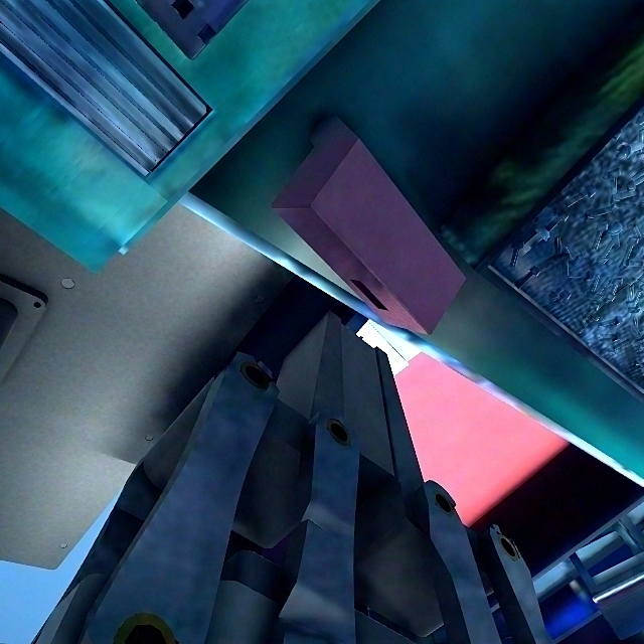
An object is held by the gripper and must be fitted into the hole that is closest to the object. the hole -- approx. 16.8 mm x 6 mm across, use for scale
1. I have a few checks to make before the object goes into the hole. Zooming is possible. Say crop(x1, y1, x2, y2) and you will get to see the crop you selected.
crop(320, 250, 430, 360)
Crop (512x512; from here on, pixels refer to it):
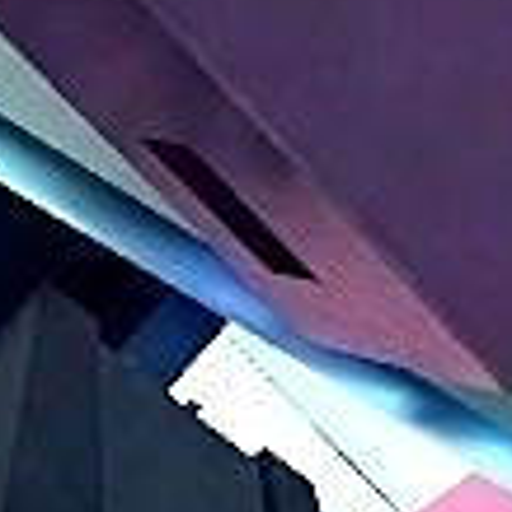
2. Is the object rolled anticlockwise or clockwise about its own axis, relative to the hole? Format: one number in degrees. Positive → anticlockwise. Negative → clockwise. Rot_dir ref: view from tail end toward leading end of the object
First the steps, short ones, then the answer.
Across its leading end, its midline runs from (66, 310) to (201, 406)
Matched to the hole, that would run from (81, 313) to (184, 401)
So it's rolled about 27° anticlockwise
Answer: 27
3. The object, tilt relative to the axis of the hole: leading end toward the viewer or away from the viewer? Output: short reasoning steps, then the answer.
Leading end at (134, 358)
10 mm back along its center line: (54, 474)
If it were straight, that would be at (56, 473)
The difference has a component of 1.8 px away from the viewer
At about 2.36 px/mm, that's 1.8 / 2.36 = 0.8 mm
Its tail end leans asin(0.8 / 10) = 5° that way, so its leading end points toward the viewer
Answer: toward
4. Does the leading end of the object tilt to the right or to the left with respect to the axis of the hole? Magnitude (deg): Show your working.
Leading end at (134, 358)
10 mm back along its center line: (54, 474)
If it were straight, that would be at (56, 473)
The difference has a component of 1.7 px to the left
At about 14.27 px/mm, that's 1.7 / 14.27 = 0.1 mm
Its tail end leans asin(0.1 / 10) = 1° that way, so its leading end points to the right
Answer: right, 1 deg
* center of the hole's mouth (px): (230, 210)
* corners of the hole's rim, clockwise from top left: (136, 136), (188, 145), (322, 283), (269, 271)
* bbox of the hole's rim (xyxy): [136, 136, 322, 283]
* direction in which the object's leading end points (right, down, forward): [0.57, -0.81, 0.13]
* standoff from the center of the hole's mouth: 13.0 mm
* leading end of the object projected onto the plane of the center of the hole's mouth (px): (232, 213)
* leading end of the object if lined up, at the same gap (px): (132, 356)
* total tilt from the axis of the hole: 4 deg
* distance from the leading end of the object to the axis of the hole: 0.3 mm
